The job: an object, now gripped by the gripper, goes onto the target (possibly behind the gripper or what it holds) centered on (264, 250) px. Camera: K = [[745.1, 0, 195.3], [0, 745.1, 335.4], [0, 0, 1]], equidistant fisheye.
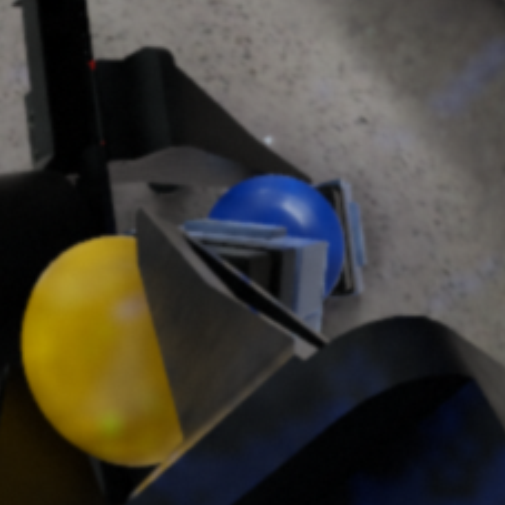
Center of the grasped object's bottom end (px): (247, 305)
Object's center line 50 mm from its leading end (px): (150, 342)
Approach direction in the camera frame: [0.31, -0.15, 0.94]
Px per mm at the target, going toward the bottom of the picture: 3.7
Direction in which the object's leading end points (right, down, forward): [0.43, -0.18, 0.89]
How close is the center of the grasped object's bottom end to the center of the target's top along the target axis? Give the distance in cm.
Hard to tell when looking along the axis: about 1.10 to 3.20 cm. A side view would settle it.
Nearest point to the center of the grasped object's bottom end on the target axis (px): (250, 253)
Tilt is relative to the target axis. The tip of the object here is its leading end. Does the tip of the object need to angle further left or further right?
Further left
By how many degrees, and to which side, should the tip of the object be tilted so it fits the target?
7° to the left
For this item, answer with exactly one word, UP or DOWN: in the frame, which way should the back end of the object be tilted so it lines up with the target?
UP
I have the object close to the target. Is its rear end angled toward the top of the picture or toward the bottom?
Bottom
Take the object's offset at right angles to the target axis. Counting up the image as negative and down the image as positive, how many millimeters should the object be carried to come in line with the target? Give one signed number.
-12.9 mm
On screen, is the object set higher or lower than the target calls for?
lower
